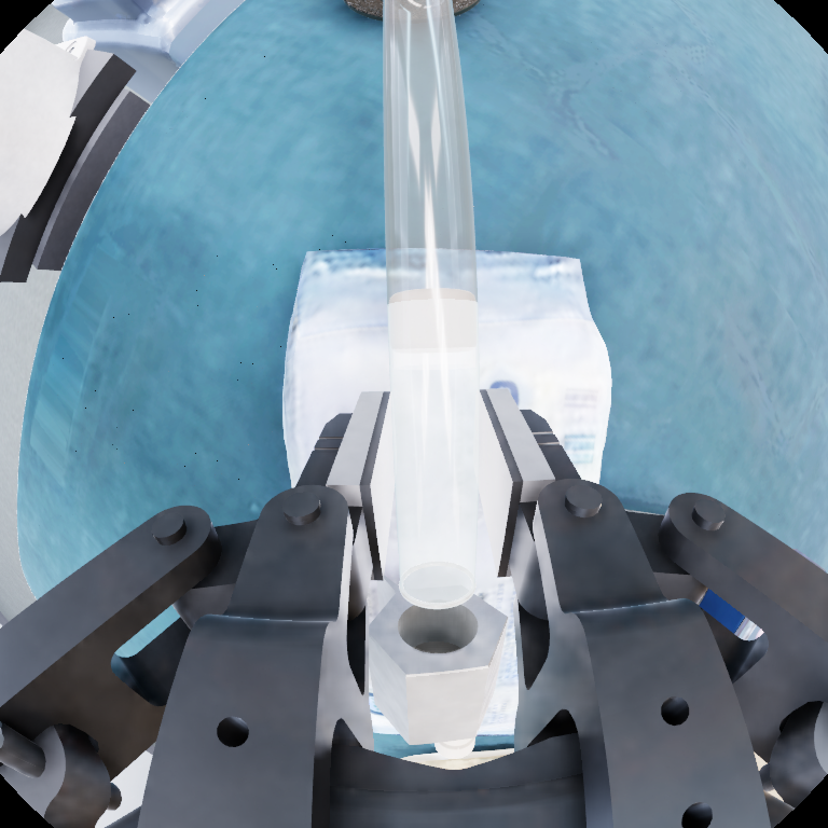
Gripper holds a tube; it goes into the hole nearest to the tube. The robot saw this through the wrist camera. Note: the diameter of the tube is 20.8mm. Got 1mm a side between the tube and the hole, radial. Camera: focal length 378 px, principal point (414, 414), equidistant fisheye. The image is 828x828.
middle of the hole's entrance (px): (437, 624)
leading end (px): (437, 585)
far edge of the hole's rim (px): (438, 599)
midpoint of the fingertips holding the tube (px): (435, 441)
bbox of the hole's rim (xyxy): [397, 599, 478, 653]
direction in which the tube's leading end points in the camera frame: [0.03, 0.98, 0.19]
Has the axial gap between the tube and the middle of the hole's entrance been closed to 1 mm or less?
no
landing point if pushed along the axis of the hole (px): (436, 620)
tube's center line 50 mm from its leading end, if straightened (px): (439, 401)
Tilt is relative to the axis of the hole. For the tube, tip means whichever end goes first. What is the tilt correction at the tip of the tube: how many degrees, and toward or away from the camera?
2° away from the camera
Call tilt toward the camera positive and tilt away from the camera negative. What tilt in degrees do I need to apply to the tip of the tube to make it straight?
-2°
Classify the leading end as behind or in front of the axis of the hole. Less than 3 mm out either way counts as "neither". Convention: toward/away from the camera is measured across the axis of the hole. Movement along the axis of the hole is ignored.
neither
